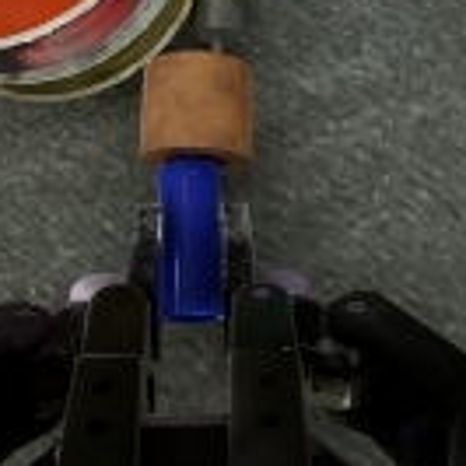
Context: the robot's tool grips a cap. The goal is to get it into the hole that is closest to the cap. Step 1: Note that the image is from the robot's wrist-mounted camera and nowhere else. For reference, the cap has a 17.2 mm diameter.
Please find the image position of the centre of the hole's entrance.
(195, 162)

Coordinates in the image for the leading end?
(188, 169)

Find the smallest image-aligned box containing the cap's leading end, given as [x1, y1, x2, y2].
[156, 158, 220, 179]

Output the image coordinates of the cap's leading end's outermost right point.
(220, 168)

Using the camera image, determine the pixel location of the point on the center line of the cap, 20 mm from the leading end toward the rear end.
(190, 241)

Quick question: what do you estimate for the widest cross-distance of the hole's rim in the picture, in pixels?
68

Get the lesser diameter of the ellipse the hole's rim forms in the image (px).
18

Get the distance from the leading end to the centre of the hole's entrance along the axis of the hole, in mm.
1.5

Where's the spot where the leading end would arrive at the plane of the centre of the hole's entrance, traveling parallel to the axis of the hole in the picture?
(188, 164)
